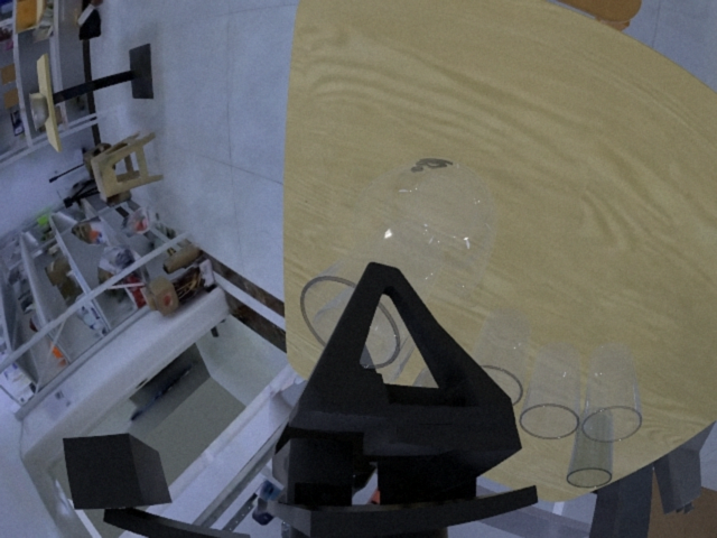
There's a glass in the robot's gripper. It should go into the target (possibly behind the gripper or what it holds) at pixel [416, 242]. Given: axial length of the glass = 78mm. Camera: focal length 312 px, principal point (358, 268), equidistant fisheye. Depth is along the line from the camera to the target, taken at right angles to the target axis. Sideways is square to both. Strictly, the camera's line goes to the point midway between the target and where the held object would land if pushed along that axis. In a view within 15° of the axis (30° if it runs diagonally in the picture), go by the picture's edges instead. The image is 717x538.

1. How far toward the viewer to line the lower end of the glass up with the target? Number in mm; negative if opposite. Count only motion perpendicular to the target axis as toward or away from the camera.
7
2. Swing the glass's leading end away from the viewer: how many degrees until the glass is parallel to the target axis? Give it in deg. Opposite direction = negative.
-1
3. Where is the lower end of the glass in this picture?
(409, 251)
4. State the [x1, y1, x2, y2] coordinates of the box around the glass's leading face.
[377, 217, 444, 282]
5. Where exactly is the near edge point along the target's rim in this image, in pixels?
(458, 190)
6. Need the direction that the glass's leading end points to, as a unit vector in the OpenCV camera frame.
[0.50, -0.50, 0.71]
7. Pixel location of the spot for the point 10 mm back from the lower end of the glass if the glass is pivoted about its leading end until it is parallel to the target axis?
(403, 258)
